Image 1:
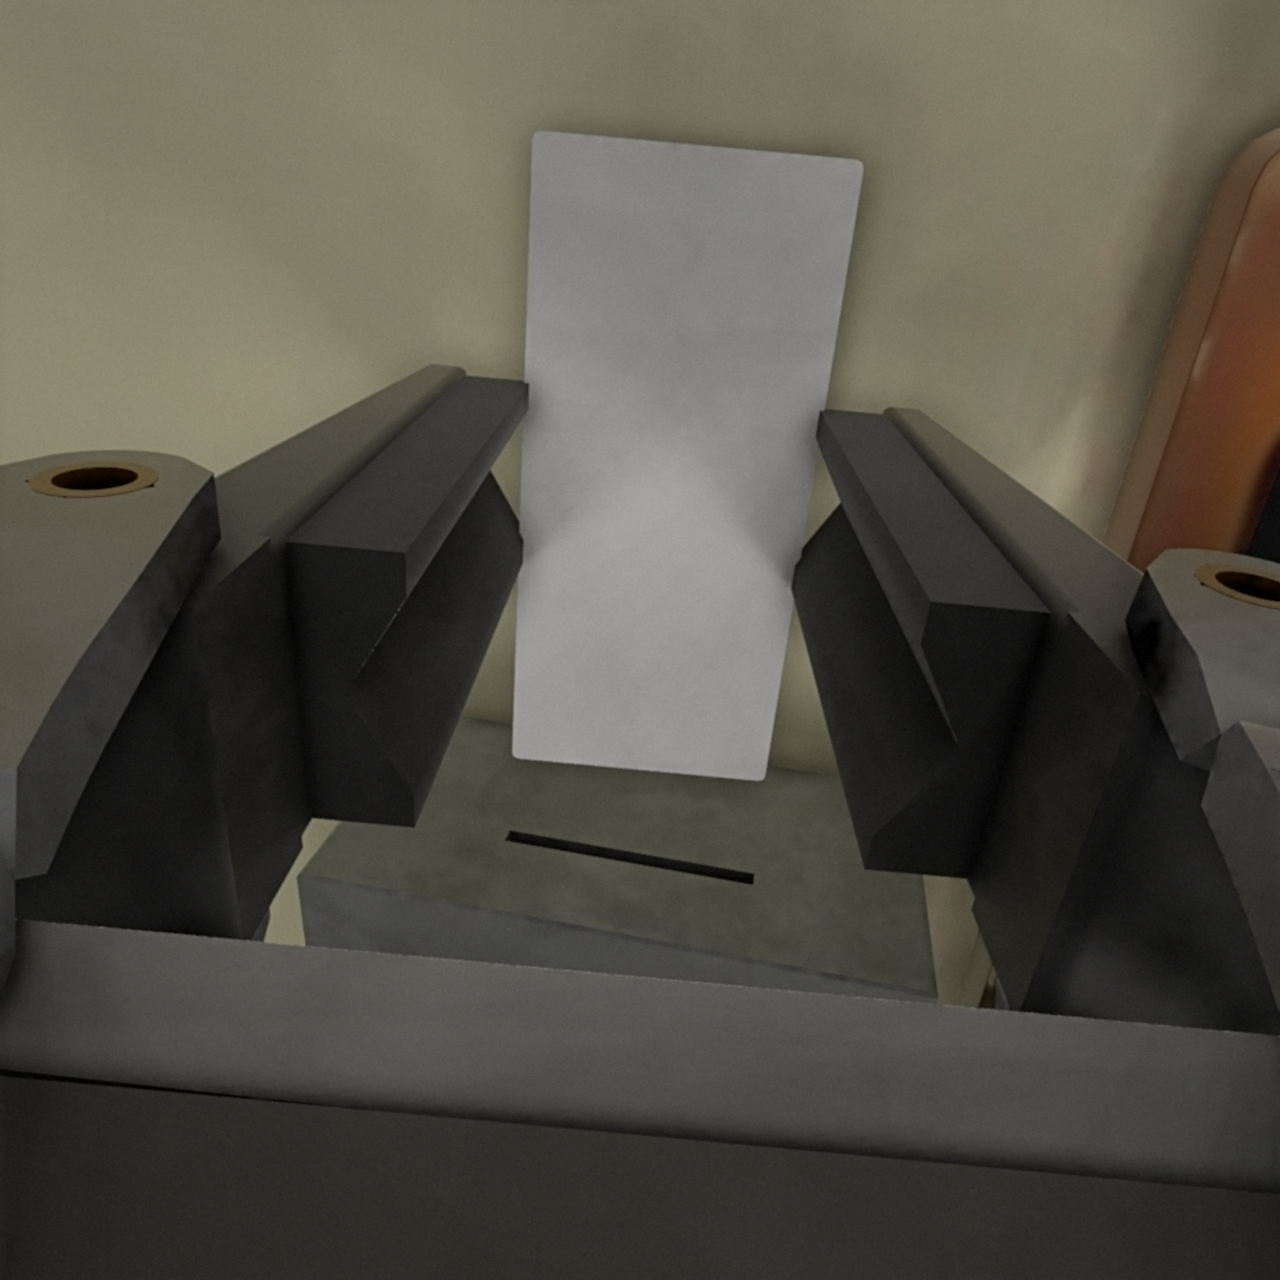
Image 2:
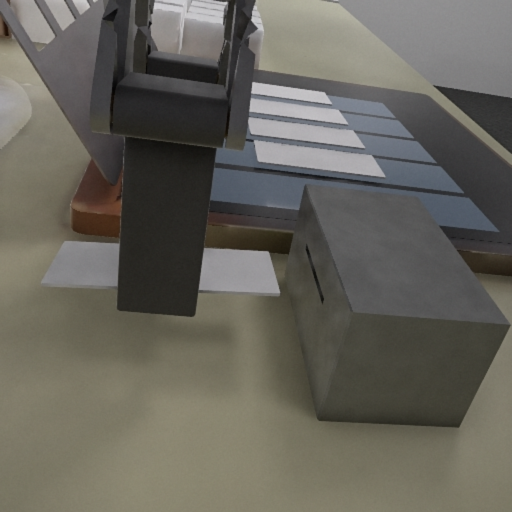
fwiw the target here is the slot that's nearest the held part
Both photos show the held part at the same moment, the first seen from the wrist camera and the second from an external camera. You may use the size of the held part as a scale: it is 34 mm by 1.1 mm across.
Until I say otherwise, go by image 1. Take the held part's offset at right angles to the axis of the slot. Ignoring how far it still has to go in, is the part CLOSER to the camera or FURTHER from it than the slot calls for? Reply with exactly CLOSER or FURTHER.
FURTHER
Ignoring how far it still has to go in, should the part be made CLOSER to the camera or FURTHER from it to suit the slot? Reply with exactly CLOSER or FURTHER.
CLOSER
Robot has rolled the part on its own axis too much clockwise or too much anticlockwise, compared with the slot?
anticlockwise
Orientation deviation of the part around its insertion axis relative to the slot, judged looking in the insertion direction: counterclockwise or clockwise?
counterclockwise
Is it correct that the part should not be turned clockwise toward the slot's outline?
No
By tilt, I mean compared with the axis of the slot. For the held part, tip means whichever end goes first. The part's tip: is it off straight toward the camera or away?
Toward, by 3°.
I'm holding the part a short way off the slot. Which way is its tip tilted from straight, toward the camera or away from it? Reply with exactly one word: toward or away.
toward
